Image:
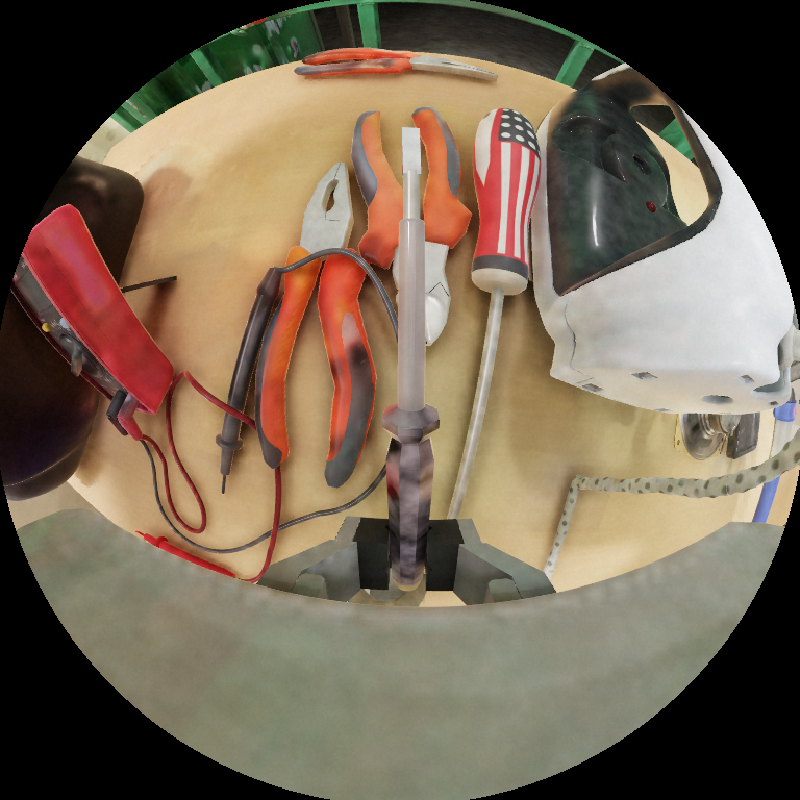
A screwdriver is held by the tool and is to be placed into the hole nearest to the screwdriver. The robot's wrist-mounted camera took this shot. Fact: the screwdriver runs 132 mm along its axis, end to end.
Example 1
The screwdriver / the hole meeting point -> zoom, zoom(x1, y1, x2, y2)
zoom(340, 500, 510, 670)
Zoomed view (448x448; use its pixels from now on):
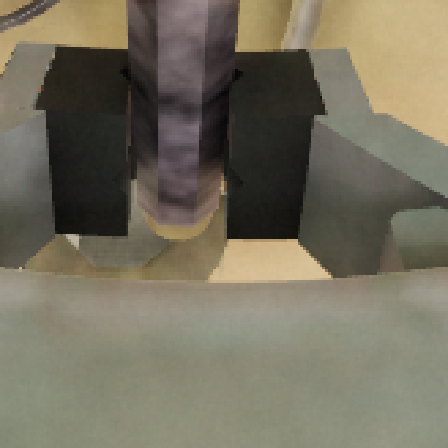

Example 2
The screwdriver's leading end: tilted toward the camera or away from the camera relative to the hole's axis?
toward

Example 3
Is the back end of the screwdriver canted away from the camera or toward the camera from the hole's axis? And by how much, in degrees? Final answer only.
3° away

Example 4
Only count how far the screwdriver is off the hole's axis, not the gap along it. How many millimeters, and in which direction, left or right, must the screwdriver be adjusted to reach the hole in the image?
8.6 mm, left

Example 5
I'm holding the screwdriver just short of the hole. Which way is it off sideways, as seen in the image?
Right.

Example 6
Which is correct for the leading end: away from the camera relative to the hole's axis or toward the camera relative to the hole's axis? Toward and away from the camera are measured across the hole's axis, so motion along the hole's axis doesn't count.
toward

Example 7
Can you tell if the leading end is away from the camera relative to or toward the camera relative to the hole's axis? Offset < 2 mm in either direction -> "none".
none
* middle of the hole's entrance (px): [120, 220]
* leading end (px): [178, 213]
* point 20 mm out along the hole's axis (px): [111, 161]
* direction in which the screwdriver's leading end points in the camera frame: [0.01, 0.90, 0.43]
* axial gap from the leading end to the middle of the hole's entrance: 4.6 mm
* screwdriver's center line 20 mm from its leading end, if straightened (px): [178, 150]
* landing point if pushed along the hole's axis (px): [177, 225]
